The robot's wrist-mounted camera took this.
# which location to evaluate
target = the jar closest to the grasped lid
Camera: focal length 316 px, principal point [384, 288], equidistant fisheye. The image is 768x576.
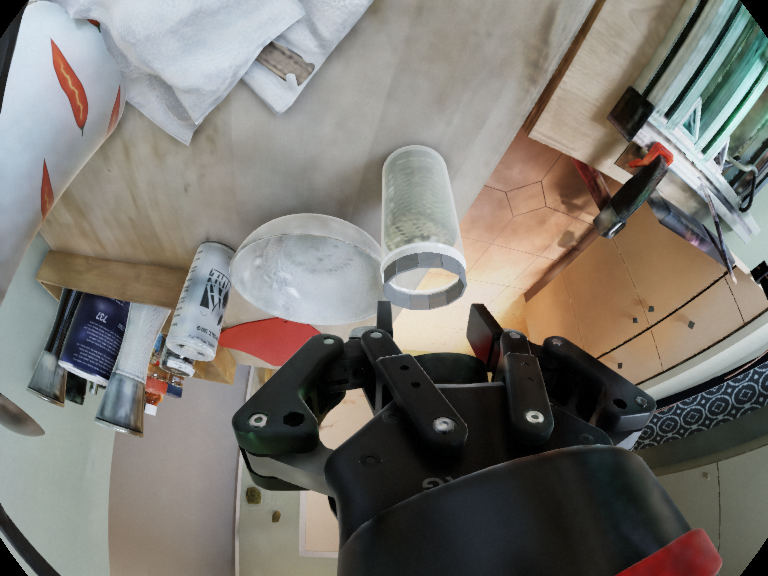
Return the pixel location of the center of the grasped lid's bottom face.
[435, 375]
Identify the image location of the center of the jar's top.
[424, 290]
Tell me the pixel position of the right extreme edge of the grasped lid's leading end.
[486, 370]
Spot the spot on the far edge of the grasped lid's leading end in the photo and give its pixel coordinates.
[435, 393]
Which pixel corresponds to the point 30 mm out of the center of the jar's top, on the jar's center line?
[428, 343]
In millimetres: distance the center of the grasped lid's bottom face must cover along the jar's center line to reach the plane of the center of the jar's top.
44 mm
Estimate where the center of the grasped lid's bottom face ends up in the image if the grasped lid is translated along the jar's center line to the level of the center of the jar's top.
[429, 297]
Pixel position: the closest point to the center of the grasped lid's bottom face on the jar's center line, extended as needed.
[429, 371]
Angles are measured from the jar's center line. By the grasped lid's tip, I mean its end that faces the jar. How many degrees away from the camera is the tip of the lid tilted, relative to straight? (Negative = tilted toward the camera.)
7°
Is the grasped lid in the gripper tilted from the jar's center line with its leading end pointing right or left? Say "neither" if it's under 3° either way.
neither
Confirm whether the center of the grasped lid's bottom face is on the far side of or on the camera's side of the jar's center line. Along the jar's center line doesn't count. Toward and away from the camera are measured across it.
far side
